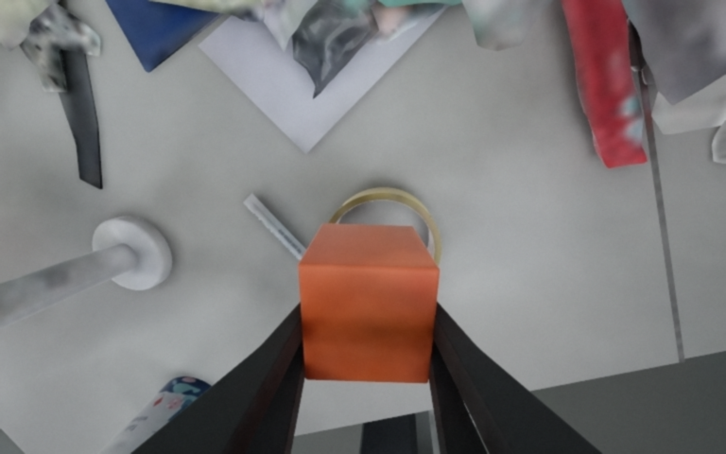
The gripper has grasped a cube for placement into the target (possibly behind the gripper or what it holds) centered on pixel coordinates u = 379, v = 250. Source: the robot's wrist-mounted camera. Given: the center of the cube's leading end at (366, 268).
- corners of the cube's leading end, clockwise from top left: (320, 222), (414, 224), (408, 310), (322, 307)
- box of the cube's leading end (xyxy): [320, 222, 414, 310]
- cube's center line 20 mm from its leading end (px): (365, 287)
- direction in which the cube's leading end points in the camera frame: [0.02, -0.29, 0.96]
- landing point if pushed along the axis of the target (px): (374, 238)
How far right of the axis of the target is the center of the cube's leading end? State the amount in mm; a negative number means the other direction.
-5
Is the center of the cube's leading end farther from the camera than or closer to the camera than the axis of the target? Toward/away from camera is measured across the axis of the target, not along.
closer
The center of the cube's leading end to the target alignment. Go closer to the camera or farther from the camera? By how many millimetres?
8 mm farther
